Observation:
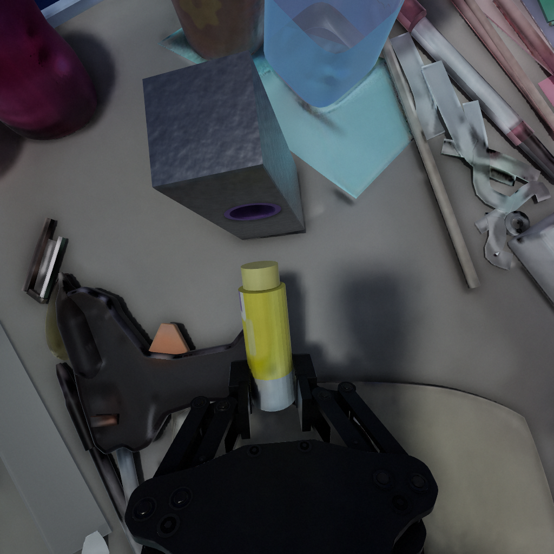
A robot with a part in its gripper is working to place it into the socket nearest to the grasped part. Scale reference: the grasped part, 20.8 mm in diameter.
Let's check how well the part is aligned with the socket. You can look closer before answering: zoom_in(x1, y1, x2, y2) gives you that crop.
zoom_in(120, 150, 450, 480)
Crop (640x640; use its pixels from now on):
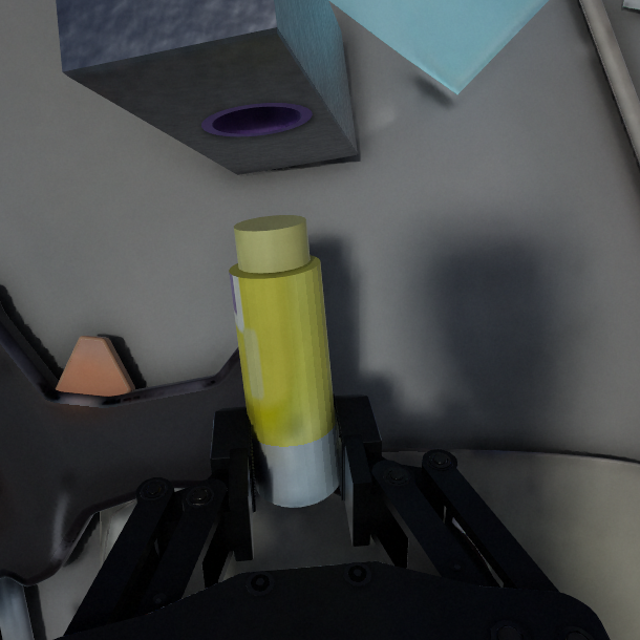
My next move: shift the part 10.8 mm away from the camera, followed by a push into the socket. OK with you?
Not yet. Tilt the part's rear end 19° toward the camera, pivoting on its leading end. Then make that move, and slide it straight in.
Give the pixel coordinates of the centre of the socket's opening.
[257, 121]
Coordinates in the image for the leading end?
[269, 222]
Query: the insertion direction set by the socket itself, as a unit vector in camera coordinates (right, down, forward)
[-0.12, -0.99, 0.10]
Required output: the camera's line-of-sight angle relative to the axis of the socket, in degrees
74°
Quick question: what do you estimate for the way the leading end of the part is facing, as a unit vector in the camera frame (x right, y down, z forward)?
[-0.10, -0.97, -0.23]
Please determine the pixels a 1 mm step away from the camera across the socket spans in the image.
1.2
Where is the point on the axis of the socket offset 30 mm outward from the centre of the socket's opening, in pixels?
[271, 243]
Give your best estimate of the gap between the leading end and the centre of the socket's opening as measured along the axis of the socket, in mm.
26.5 mm
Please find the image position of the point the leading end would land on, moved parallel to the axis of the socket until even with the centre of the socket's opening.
[256, 107]
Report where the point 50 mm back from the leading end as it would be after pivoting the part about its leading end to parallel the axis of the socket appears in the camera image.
[297, 451]
